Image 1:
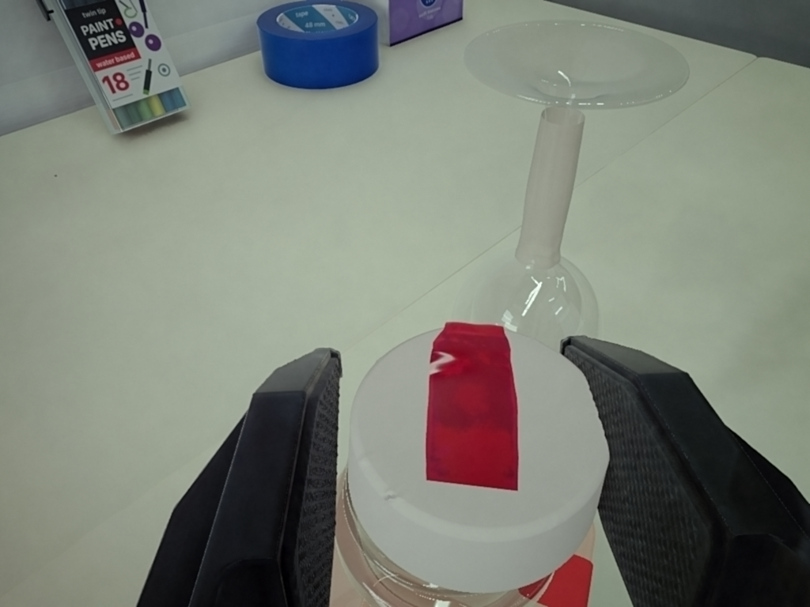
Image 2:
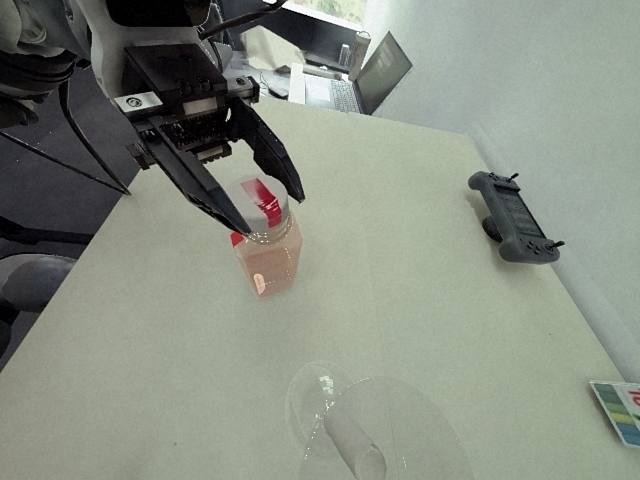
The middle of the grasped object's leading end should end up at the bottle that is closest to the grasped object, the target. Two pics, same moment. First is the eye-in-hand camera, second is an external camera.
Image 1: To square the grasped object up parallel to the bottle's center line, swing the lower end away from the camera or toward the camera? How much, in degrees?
1° toward
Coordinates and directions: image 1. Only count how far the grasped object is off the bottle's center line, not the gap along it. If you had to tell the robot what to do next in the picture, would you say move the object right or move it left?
I'd say move it left.
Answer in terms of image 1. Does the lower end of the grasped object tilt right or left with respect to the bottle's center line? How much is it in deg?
0°
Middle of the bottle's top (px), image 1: (451, 469)
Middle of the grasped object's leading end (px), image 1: (472, 466)
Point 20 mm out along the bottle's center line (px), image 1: (458, 392)
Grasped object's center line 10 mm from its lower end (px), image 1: (476, 430)
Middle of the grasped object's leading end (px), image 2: (259, 208)
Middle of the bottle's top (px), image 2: (264, 209)
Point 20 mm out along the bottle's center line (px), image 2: (262, 188)
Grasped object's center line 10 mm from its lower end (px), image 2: (258, 198)
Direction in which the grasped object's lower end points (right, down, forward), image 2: [-0.17, 0.50, 0.85]
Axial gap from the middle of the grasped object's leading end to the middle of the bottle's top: 2 mm
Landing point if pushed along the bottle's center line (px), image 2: (259, 210)
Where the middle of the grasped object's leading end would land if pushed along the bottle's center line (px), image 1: (471, 472)
